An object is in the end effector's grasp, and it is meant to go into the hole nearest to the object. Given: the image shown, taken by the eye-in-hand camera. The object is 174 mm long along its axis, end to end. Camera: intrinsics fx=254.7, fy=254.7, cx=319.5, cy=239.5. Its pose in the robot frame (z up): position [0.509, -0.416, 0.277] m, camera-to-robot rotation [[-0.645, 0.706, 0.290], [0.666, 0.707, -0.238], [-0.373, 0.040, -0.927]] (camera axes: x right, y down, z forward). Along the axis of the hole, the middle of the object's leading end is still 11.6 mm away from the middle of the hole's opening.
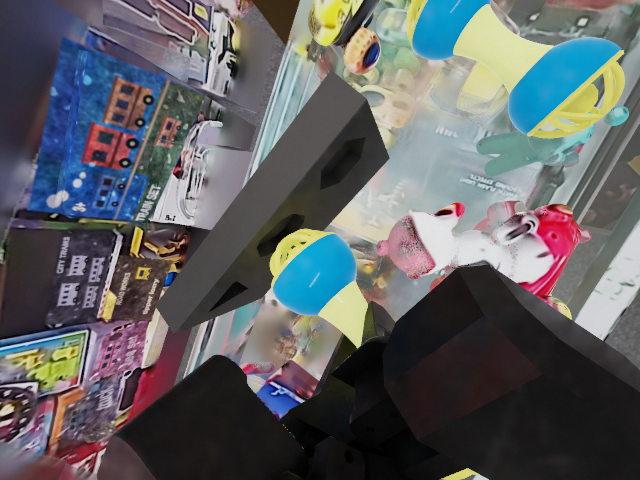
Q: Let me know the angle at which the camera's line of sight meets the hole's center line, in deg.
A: 70

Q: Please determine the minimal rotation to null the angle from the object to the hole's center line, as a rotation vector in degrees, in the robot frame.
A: [-5, 0, -2]

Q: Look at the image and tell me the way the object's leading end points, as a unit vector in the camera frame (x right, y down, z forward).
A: [-0.65, -0.68, 0.33]

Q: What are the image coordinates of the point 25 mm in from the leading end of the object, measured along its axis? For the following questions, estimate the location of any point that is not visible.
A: (307, 264)

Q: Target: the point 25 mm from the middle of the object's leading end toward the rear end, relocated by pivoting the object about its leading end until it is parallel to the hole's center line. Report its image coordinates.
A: (307, 264)

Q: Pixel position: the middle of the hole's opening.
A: (281, 235)

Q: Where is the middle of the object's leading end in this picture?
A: (286, 241)

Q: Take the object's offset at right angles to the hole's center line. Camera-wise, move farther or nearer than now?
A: Farther

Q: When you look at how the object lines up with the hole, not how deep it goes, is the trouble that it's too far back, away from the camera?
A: No

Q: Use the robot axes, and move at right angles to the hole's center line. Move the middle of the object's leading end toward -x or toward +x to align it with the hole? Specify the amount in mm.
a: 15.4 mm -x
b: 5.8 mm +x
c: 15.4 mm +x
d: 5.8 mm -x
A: b

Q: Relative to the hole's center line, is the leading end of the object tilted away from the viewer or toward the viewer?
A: away

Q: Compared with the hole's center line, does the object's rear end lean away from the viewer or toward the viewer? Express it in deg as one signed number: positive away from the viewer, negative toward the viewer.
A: -5

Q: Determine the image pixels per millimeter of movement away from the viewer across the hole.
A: 0.4

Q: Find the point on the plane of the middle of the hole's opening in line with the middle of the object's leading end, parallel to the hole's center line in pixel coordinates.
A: (276, 230)

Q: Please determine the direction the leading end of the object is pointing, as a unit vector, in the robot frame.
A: [0.04, -1.00, -0.09]

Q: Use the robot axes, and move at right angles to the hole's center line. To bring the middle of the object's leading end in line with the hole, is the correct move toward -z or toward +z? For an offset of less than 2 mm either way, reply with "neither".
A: -z
